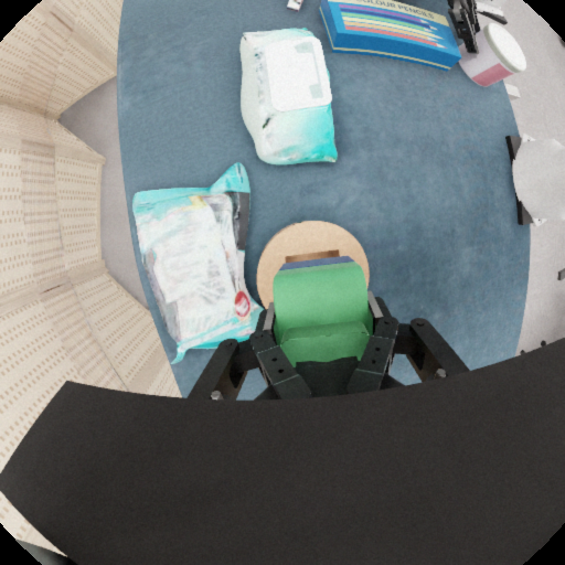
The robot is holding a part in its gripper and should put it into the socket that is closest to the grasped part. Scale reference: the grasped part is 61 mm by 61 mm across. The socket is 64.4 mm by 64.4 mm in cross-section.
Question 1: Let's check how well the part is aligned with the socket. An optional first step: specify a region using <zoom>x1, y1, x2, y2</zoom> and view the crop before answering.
<zoom>230, 210, 410, 390</zoom>
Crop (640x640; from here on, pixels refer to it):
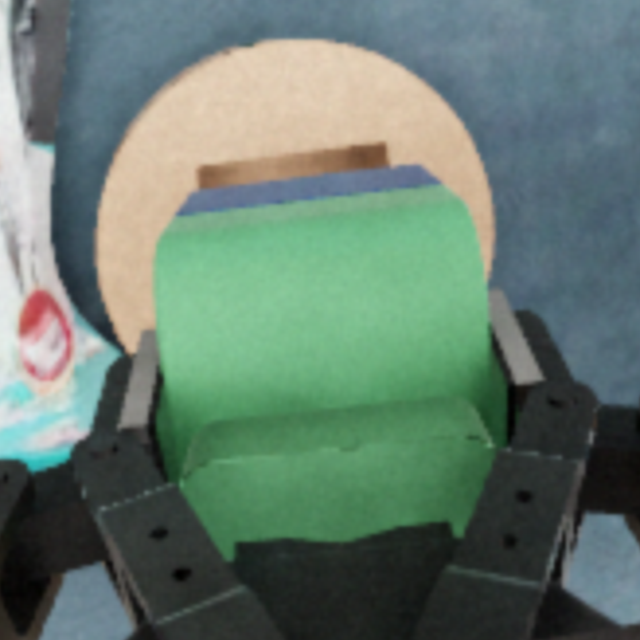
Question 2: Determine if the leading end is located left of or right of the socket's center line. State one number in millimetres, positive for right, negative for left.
-7.3
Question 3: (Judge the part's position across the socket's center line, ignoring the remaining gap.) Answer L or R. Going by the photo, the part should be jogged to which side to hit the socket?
R
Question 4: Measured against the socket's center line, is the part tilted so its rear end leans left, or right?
left
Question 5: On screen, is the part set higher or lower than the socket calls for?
higher
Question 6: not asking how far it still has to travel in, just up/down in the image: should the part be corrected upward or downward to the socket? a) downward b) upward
a
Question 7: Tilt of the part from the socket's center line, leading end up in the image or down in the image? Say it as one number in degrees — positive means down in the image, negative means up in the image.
+1
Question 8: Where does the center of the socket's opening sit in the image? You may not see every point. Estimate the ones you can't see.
(302, 248)
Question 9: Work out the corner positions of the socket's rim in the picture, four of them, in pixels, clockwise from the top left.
(195, 166), (387, 141), (400, 325), (219, 352)
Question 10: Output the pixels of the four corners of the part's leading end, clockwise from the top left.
(189, 190), (421, 162), (440, 384), (220, 408)
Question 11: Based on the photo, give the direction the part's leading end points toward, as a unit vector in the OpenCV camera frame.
[0.11, -0.22, 0.97]
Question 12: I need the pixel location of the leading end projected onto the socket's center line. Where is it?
(345, 305)
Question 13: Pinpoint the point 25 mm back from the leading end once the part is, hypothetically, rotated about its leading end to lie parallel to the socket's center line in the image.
(339, 319)
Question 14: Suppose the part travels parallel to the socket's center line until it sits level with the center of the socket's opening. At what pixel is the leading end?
(281, 236)
